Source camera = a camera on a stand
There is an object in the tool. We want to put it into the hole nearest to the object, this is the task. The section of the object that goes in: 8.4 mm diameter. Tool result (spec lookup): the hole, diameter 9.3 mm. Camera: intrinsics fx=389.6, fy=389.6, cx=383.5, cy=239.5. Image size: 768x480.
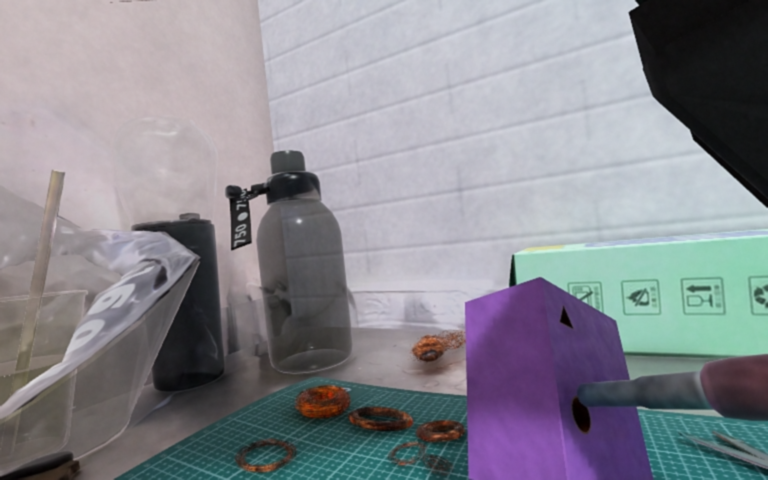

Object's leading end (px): [581, 395]
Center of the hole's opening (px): [581, 414]
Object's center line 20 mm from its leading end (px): [659, 391]
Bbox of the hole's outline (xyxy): [572, 397, 590, 432]
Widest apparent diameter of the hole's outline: 36 px
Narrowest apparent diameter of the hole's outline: 15 px
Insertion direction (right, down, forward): [-0.62, 0.37, 0.70]
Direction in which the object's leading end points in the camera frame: [-0.63, 0.32, 0.71]
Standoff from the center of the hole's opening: 3.5 mm
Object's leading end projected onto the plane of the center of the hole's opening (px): [569, 396]
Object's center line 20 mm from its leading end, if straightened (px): [658, 388]

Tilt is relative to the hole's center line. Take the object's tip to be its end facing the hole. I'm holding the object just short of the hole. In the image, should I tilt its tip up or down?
Down

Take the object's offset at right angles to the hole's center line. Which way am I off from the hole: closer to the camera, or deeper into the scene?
Closer to the camera.
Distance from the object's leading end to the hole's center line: 6.4 mm
